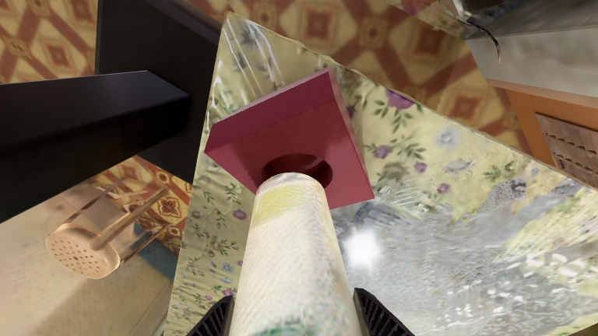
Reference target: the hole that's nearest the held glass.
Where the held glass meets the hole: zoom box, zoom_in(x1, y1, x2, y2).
zoom_in(190, 66, 460, 336)
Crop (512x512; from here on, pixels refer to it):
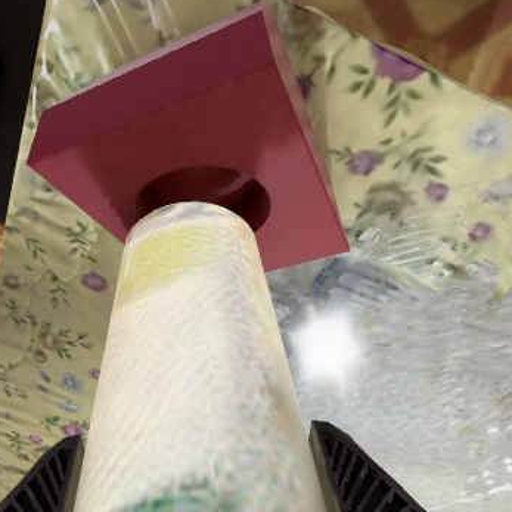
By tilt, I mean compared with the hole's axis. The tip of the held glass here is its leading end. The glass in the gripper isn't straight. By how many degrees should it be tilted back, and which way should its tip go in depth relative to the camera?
10°, tip toward the camera
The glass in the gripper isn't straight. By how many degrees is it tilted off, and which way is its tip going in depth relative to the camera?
10°, tip away from the camera
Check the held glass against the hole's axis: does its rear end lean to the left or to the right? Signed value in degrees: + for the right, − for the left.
1
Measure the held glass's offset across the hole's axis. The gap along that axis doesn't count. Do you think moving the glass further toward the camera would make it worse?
No
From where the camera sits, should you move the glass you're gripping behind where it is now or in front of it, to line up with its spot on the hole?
In front
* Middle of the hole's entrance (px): (202, 212)
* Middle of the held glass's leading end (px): (190, 246)
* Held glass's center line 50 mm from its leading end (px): (194, 356)
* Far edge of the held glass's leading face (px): (192, 284)
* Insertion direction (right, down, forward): [-0.04, -0.78, 0.63]
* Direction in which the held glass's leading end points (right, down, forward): [-0.05, -0.65, 0.76]
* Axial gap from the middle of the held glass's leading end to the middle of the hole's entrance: 9.2 mm
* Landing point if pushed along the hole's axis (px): (190, 228)
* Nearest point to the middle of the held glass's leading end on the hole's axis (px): (203, 230)
